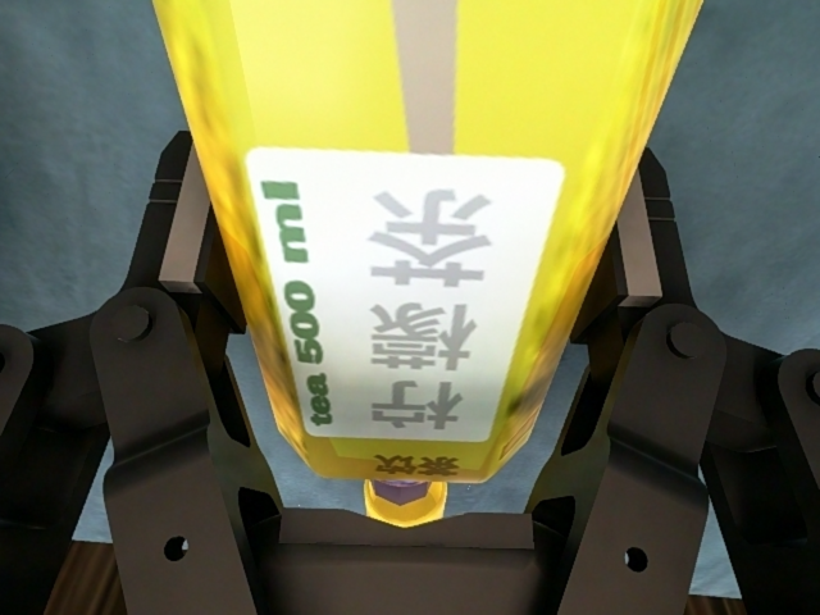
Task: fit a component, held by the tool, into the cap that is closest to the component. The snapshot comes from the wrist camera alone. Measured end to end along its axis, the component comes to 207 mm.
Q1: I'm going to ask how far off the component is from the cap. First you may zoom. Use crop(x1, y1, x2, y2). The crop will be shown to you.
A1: crop(300, 320, 550, 570)
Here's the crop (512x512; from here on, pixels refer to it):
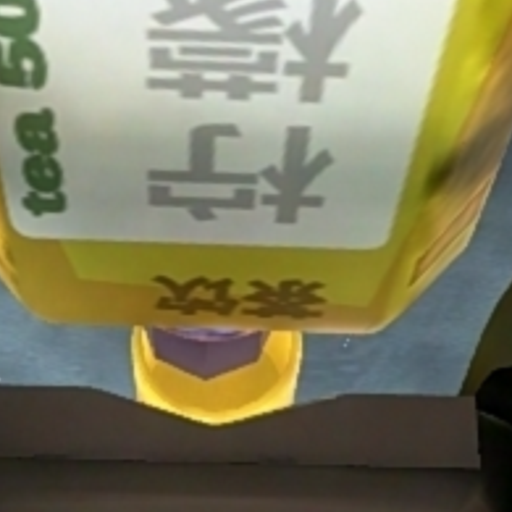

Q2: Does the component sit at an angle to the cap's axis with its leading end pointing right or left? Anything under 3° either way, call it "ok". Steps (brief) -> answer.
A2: Leading end at (207, 310)
50 mm back along its center line: (215, 143)
If it were straight, that would be at (210, 131)
The difference has a component of 5.2 px right
At about 7.24 px/mm, that's 5.2 / 7.24 = 0.7 mm
Its tail end leans asin(0.7 / 50) = 1° that way, so its leading end points left
Answer: ok

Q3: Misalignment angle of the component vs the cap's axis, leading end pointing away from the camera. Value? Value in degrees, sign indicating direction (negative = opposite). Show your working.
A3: If it were straight, the component would be seen about 28° from end-on
It's seen about 26° from end-on
Its tail end leans 28 - 26 = 2° towards the camera, so its leading end points away from the camera
Answer: 2

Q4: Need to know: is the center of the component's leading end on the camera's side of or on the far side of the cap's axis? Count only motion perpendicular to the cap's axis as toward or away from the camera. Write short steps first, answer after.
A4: Leading end at (207, 310), cap at (217, 336)
Gap along the axis ≈ 4.5 mm
Pushed straight in, it lands at (207, 323)
Its miss has a component of 13.0 px away from the camera
Scale that way ≈ 5.39 px/mm
Offset = 13.0 / 5.39 = 2.4 mm
Answer: Far side

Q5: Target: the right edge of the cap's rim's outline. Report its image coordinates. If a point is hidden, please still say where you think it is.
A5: (291, 338)

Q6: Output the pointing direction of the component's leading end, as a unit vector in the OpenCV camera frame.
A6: [-0.03, 0.69, 0.72]

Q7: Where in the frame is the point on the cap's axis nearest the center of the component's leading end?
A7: (217, 323)
